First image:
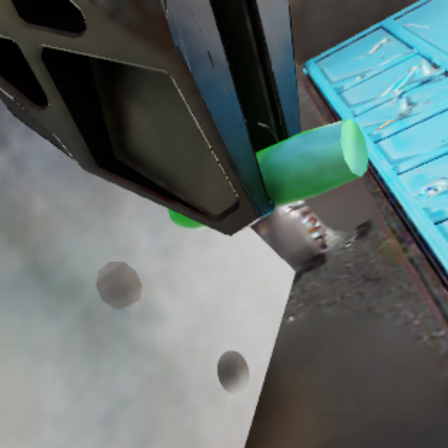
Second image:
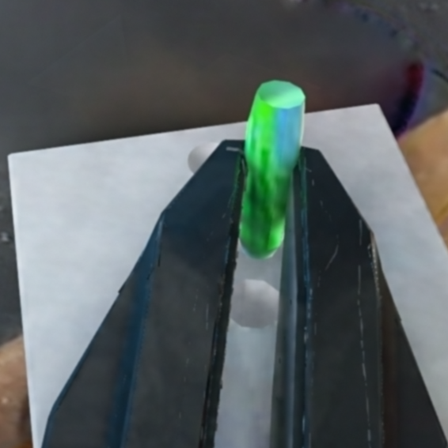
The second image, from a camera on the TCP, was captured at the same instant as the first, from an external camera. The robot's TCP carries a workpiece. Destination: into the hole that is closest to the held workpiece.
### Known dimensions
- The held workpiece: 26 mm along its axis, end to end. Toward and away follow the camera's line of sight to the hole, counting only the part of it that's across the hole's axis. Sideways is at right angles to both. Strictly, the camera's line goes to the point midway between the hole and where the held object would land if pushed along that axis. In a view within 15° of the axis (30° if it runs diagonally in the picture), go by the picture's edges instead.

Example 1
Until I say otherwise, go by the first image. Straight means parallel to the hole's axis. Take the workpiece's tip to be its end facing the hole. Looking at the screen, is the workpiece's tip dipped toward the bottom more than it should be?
No
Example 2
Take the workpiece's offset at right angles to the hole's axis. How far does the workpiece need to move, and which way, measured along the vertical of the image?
4.9 mm toward the bottom
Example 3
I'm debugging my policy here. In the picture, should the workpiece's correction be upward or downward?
Downward
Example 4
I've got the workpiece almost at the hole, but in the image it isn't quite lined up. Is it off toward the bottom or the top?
top
